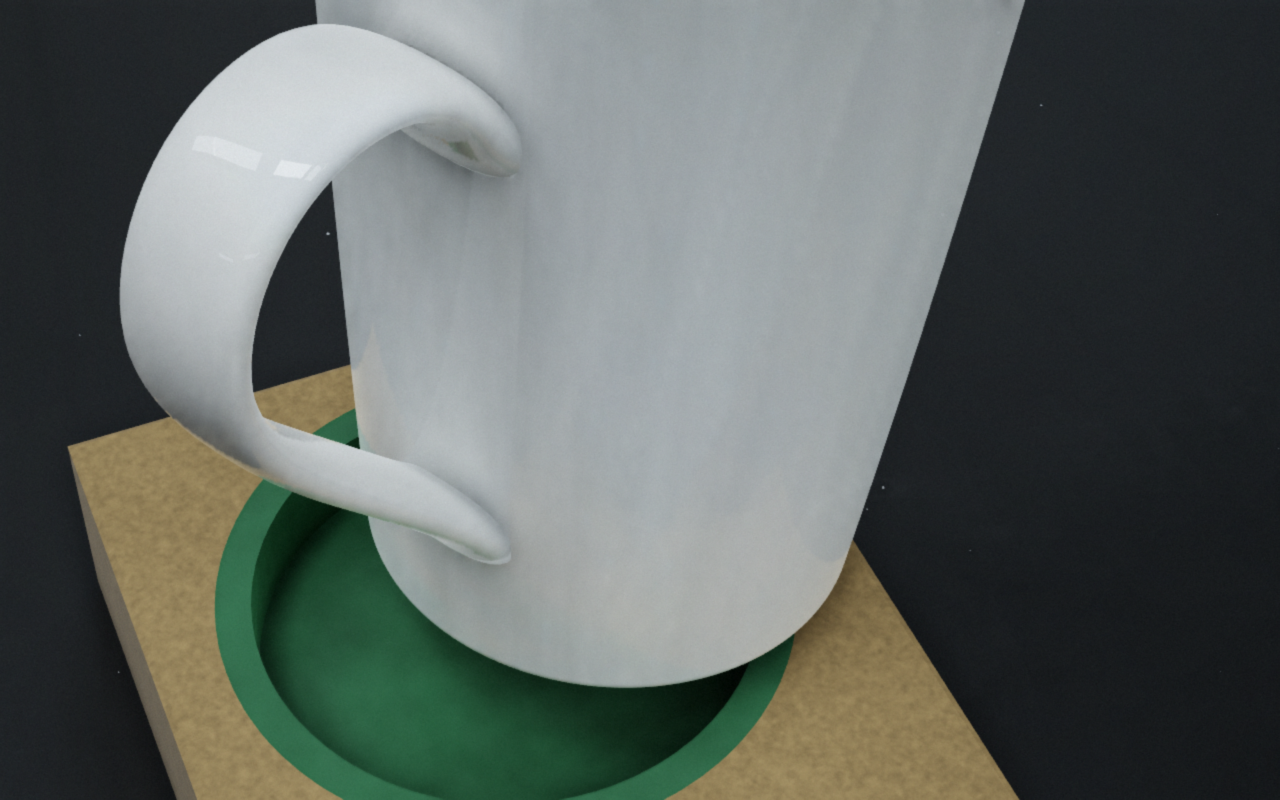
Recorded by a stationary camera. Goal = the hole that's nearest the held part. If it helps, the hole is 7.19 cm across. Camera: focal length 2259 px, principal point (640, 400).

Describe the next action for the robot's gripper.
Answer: Swing the held part's top 2.7° to the left and 4.5° nearer to the camera, pivoting on its bottom. Move the held part 14 mm to the left and 11 mm nearer to the camera. Then push it straight in.
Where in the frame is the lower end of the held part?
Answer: (609, 503)
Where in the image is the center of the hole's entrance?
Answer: (508, 586)
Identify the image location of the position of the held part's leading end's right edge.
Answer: (848, 516)
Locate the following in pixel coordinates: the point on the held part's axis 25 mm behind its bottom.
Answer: (623, 376)
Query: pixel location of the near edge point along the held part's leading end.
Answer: (610, 692)
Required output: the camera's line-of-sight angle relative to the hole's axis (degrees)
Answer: 37.2
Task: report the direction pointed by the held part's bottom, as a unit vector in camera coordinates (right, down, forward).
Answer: [-0.09, 0.72, 0.69]
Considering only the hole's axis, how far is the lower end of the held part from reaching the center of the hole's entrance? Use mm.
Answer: 6 mm
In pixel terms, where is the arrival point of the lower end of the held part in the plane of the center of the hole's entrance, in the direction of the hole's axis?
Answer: (608, 528)
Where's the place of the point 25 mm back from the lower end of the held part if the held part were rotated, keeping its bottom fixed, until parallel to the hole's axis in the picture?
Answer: (615, 386)
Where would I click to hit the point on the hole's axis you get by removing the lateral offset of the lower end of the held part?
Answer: (507, 561)
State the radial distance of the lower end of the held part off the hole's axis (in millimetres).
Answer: 18
